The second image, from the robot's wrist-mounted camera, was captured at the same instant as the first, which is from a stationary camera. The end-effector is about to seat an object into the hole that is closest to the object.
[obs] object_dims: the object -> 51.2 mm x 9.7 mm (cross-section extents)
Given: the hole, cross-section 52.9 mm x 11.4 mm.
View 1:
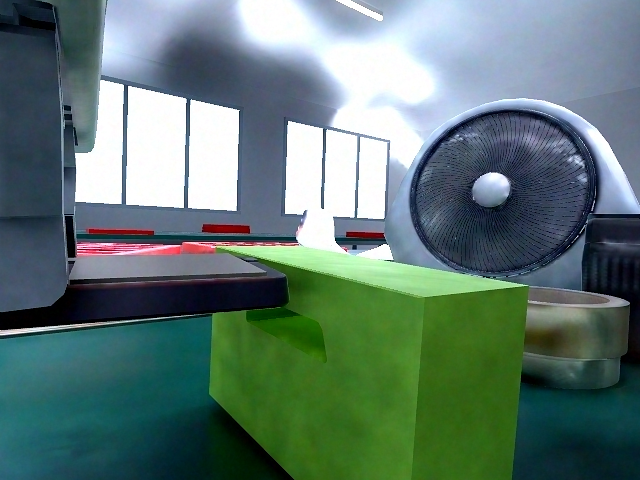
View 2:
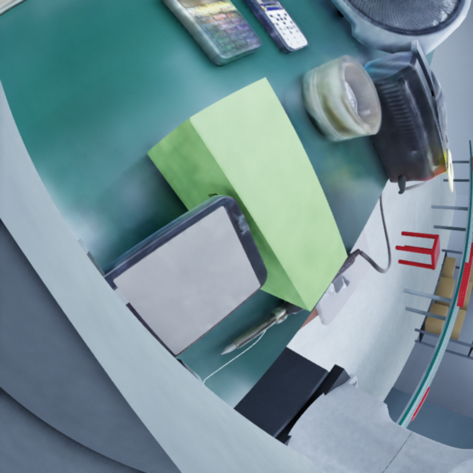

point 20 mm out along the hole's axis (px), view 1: [226, 330]
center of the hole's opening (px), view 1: [281, 323]
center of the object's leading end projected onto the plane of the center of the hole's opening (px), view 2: [256, 233]
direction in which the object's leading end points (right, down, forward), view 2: [0.74, -0.54, 0.39]
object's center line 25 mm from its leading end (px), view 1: [192, 279]
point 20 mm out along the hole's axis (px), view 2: [214, 261]
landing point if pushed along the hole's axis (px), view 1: [278, 275]
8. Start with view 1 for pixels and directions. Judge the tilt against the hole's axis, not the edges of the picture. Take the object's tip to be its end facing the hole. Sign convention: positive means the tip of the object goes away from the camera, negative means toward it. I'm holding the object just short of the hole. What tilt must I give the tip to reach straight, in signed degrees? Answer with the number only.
9
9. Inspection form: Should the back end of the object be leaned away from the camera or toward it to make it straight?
The back end should be leaned 9° toward the camera.
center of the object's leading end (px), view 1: [267, 276]
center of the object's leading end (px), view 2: [250, 239]
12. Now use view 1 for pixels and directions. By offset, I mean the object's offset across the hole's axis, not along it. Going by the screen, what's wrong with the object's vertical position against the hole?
It's high
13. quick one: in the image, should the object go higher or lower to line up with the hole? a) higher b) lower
b
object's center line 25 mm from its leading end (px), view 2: [207, 272]
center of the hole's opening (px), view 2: [240, 234]
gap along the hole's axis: 4.5 mm
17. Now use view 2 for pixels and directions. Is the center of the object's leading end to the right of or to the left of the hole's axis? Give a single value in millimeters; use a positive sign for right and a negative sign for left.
5.2
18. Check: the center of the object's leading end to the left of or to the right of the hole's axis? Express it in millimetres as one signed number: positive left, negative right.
-5.2
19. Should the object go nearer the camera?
No
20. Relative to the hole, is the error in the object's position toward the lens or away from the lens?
Toward the lens
